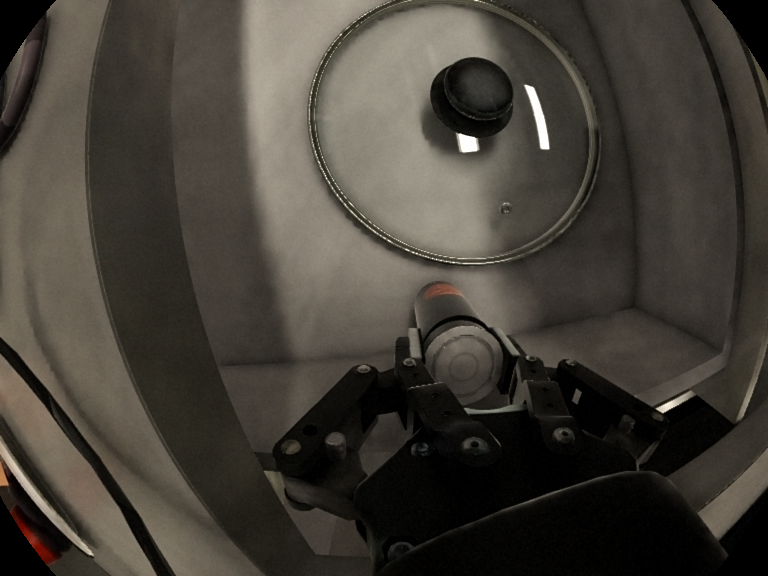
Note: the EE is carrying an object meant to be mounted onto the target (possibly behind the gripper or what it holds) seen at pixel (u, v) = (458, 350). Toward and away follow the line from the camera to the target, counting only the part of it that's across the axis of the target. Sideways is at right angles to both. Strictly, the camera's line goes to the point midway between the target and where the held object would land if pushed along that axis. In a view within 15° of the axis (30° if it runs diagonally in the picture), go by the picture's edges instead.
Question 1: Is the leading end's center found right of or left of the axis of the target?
left
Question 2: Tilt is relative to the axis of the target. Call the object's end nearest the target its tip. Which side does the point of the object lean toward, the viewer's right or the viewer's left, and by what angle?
The viewer's left, 4°
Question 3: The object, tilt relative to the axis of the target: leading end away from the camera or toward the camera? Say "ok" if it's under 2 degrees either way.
away
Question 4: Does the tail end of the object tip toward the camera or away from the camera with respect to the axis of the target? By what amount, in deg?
7 degrees toward
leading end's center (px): [458, 358]
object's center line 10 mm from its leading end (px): [462, 365]
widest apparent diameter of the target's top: 74 px
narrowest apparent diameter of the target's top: 65 px
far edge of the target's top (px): [470, 379]
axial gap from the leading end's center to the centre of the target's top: 8.6 mm
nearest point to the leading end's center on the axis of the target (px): [461, 357]
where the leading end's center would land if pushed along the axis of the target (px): [455, 351]
